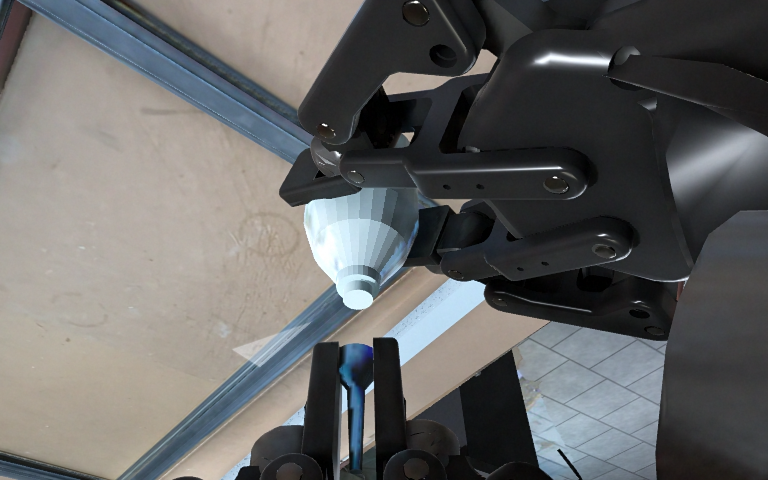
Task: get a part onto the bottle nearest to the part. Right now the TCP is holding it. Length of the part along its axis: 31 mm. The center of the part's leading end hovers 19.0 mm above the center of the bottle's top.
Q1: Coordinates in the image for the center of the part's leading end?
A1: [356, 357]
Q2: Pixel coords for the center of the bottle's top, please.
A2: [357, 299]
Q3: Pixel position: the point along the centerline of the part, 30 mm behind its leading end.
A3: [354, 465]
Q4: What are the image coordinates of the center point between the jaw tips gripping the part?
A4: [356, 367]
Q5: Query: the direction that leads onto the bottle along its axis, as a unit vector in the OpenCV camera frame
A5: [-0.02, -0.68, 0.73]
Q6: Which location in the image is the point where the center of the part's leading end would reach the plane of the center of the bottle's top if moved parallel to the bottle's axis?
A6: [357, 304]
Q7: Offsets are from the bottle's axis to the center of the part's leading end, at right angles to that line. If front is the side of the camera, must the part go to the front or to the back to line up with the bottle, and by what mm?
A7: To the front, 1.9 mm.
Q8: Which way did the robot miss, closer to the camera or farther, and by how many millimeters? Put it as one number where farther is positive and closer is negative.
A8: +1.9 mm
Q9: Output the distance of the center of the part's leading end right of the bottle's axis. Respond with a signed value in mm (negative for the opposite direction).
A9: -0.3
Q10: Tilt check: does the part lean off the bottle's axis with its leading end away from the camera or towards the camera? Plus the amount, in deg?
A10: Towards, 1°
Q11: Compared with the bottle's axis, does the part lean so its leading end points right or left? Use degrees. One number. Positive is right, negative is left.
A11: 0
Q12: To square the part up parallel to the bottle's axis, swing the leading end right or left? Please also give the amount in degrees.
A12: 0°
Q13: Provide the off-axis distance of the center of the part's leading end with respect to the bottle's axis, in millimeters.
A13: 2.0 mm
